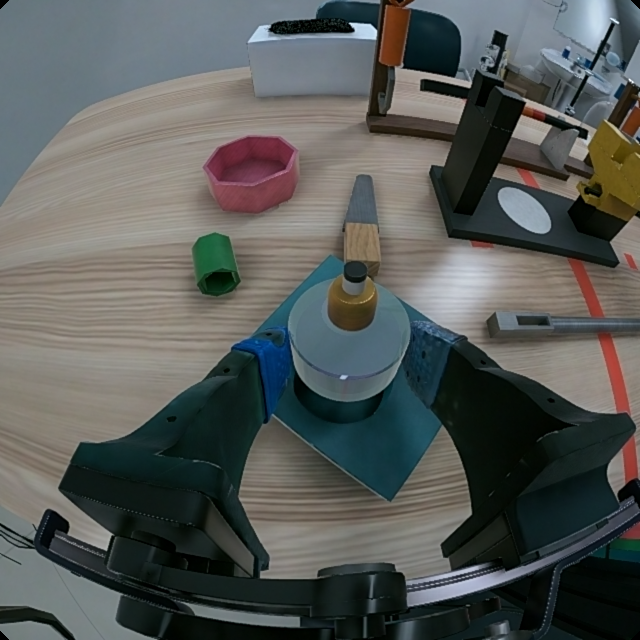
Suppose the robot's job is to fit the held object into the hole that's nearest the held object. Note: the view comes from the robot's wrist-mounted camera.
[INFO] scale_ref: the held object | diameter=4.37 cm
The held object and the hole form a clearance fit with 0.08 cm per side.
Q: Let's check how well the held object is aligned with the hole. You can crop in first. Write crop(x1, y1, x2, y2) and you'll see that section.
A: crop(200, 240, 430, 470)
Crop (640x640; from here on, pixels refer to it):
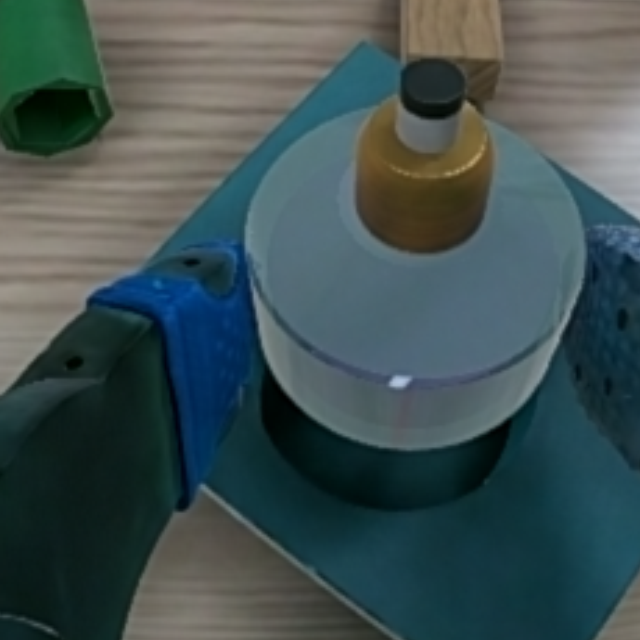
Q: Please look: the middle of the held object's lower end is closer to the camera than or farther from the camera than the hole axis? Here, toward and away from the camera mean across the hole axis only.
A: farther
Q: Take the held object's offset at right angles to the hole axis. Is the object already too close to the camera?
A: No
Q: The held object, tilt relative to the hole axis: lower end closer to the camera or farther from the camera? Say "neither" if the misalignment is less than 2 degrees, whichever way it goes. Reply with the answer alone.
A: closer
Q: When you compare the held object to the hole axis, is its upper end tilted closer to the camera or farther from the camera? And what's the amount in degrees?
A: farther, 9 degrees
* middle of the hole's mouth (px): (397, 366)
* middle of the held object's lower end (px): (407, 312)
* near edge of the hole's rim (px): (356, 505)
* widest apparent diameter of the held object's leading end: 294 px
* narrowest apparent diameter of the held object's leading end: 256 px
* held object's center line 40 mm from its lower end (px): (428, 130)
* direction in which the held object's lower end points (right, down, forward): [0.01, 0.58, 0.81]
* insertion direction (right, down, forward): [-0.01, 0.44, 0.90]
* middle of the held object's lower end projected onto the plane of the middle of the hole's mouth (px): (402, 333)
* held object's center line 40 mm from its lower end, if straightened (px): (442, 180)
